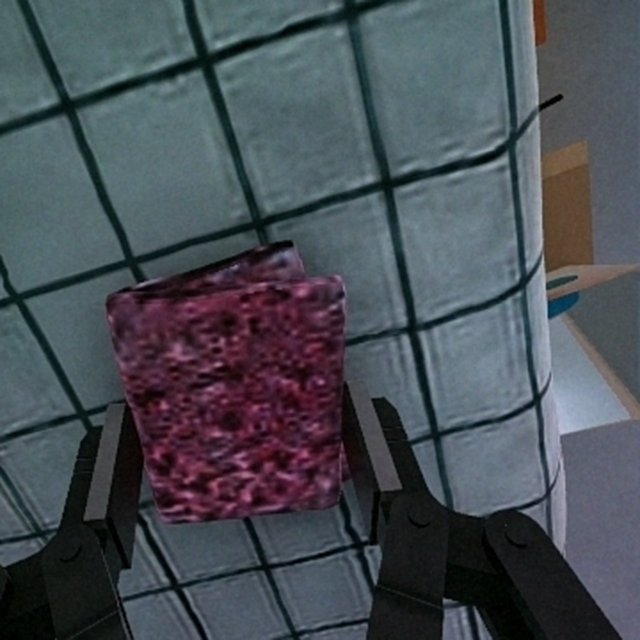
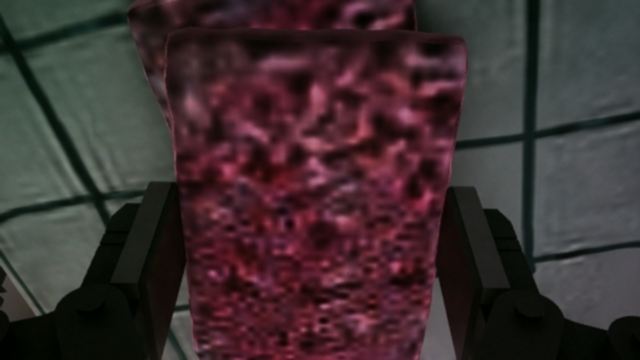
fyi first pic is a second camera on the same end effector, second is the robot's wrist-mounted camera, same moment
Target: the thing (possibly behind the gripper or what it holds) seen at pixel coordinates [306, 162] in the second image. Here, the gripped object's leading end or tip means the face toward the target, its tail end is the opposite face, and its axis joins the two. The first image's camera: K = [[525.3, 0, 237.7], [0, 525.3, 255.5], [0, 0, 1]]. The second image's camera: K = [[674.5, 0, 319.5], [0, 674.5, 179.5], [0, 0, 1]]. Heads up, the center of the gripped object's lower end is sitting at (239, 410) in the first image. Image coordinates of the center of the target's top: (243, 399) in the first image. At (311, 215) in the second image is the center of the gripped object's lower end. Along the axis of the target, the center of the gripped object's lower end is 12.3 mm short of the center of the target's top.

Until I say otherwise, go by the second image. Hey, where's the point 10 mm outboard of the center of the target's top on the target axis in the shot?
(306, 189)

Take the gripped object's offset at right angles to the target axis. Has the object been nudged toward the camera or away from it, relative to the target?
Away from it

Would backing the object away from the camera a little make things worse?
Yes

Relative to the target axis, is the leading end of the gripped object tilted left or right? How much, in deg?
right, 0.8°

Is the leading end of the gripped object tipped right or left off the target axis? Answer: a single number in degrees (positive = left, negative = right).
-0.8

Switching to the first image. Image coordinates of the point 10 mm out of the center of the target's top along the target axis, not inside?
(244, 420)

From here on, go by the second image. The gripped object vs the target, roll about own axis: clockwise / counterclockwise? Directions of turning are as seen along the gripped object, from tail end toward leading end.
clockwise

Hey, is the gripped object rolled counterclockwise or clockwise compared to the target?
clockwise

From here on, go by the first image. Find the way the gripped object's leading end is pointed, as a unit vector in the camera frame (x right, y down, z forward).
[-0.05, -0.52, 0.85]

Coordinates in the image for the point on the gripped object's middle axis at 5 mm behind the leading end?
(240, 423)

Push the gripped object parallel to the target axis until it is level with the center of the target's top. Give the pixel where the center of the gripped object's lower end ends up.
(238, 384)

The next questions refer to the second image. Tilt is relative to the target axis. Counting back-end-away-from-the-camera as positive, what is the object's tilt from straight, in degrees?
-7.6 degrees

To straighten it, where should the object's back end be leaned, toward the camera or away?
It should be leaned away from the camera.

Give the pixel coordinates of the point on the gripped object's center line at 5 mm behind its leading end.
(311, 228)

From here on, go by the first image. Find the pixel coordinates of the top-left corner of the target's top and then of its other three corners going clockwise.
(96, 302), (297, 243), (366, 480), (202, 520)

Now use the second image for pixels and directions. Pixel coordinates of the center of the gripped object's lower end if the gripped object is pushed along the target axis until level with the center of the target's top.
(311, 181)

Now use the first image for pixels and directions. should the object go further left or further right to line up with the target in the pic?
further right

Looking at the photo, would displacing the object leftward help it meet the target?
No
